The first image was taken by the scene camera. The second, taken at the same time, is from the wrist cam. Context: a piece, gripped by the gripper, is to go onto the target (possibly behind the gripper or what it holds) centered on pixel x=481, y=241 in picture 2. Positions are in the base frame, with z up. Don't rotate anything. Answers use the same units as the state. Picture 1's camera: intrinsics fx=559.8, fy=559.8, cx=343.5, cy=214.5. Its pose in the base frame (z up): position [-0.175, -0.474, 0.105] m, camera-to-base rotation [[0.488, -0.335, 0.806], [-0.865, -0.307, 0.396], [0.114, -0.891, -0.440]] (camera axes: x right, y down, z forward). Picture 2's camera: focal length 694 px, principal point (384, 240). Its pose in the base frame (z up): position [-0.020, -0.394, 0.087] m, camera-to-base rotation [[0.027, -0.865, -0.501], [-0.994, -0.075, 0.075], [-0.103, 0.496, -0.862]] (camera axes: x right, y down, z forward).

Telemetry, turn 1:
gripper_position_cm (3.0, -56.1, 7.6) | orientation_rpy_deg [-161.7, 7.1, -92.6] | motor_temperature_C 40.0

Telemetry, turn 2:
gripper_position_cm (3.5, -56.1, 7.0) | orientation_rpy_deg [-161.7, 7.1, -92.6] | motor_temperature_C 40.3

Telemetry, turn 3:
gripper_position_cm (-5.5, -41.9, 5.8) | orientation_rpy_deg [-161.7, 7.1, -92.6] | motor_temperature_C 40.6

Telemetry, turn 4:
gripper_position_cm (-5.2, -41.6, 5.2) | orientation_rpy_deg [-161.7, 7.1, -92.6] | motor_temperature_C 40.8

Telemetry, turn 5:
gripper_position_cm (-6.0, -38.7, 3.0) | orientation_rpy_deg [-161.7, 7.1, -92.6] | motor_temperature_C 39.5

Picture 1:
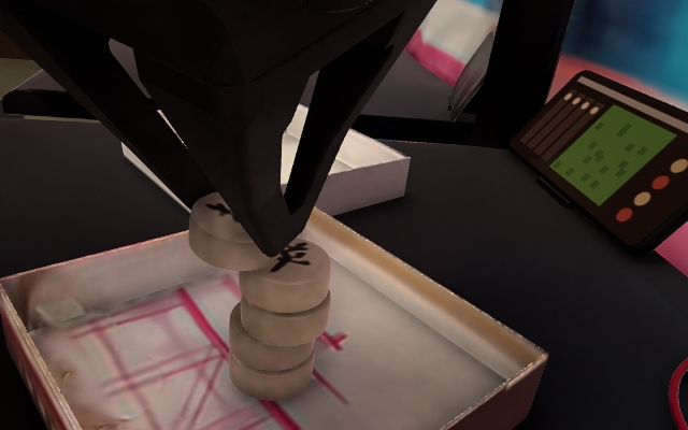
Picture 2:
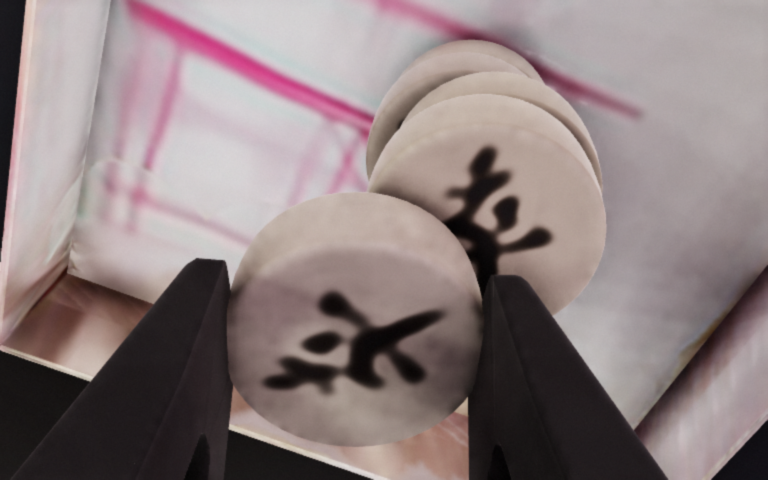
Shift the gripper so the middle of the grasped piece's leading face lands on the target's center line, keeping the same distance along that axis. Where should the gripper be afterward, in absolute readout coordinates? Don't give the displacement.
(-5.3, -40.0, 3.0)
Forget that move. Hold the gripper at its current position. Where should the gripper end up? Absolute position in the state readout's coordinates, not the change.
(-6.0, -38.7, 3.0)
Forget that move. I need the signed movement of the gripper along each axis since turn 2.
(-9.5, 17.4, -4.0)
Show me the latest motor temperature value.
39.5 C
